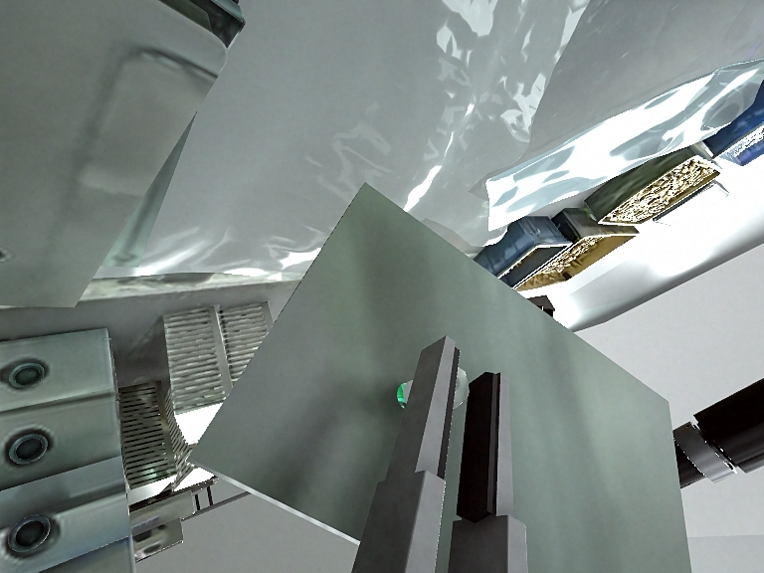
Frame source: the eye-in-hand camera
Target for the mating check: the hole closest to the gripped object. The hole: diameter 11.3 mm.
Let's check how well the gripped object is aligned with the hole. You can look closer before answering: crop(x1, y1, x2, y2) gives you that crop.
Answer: crop(360, 330, 460, 430)
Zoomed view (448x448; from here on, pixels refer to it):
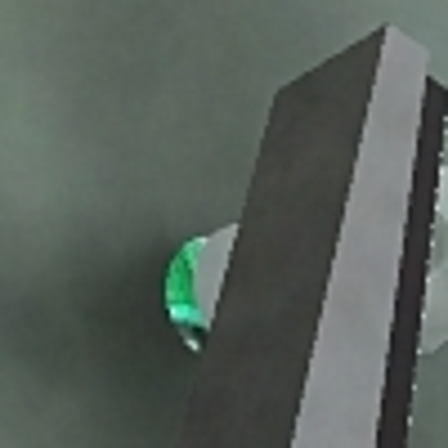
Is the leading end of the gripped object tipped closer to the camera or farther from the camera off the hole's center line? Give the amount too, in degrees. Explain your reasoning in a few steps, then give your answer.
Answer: Leading end at x=239, y=289
10 mm back along its center line: x=307, y=270
If it were straight, that would be at x=302, y=265
The difference has a component of 2.6 px farther from the camera
At about 9.34 px/mm, that's 2.6 / 9.34 = 0.3 mm
Its tail end leans asin(0.3 / 10) = 2° that way, so its leading end points closer to the camera
=> 2 deg closer
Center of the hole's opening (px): x=220, y=298
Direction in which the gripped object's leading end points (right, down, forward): [-0.52, 0.38, 0.77]
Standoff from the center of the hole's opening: 3.4 mm
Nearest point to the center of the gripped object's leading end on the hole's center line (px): x=239, y=290
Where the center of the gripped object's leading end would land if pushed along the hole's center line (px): x=219, y=297
